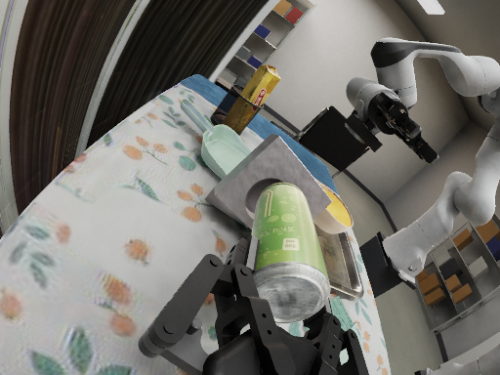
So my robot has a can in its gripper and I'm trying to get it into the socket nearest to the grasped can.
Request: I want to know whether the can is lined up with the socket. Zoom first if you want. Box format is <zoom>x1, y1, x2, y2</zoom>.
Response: <zoom>220, 60, 470, 310</zoom>
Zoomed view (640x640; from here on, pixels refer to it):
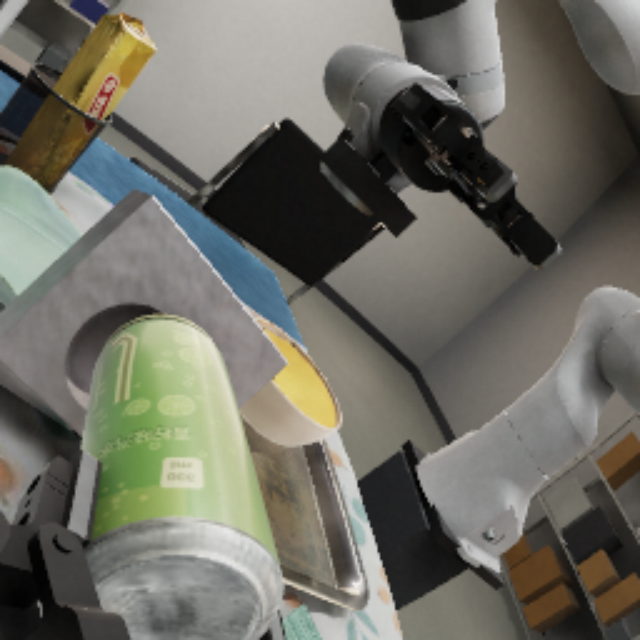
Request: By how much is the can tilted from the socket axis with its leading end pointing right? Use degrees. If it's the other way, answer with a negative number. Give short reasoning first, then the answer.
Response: Leading end at (159, 372)
50 mm back along its center line: (162, 429)
If it were straight, that would be at (195, 421)
The difference has a component of 31.1 px left
At about 2.55 px/mm, that's 31.1 / 2.55 = 12.2 mm
Its rear end leans asin(12.2 / 50) = 14° that way, so its leading end points right
So: +14
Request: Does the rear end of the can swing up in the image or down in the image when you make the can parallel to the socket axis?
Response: Up
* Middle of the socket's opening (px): (127, 364)
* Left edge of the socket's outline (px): (64, 367)
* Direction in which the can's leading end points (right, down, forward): [0.10, -0.36, 0.93]
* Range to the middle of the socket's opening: 29.0 cm
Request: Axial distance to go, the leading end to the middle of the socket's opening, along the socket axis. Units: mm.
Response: Hard to tell from this far: roughly 0 to 26 mm. A closer look would help.
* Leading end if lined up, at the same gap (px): (138, 381)
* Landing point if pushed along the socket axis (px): (146, 355)
